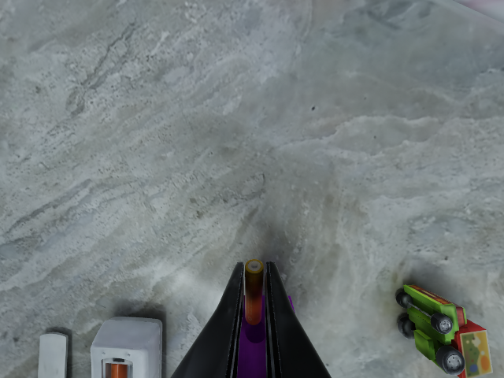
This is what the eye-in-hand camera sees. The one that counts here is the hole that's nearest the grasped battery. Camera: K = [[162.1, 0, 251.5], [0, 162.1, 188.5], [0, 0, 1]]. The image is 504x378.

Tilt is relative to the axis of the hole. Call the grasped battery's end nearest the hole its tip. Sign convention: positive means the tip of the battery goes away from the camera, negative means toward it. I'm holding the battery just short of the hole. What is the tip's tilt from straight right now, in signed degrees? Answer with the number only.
7
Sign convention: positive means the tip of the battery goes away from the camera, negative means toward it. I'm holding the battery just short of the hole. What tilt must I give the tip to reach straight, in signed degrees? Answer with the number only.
-7
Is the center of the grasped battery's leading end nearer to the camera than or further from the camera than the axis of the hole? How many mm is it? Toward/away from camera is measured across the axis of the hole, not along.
further, 7 mm
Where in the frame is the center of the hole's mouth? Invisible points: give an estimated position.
(255, 330)
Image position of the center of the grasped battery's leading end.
(253, 316)
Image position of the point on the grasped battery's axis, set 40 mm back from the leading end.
(254, 269)
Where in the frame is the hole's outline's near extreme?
(255, 343)
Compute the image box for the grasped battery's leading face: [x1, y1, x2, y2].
[245, 308, 261, 326]
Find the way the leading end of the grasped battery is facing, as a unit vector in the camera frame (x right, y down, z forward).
[-0.01, 0.94, 0.35]
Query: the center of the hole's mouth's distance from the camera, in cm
13.2 cm
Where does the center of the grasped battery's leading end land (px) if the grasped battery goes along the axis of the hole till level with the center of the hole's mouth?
(253, 319)
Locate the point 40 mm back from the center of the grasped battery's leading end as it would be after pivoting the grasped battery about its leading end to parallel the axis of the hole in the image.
(254, 263)
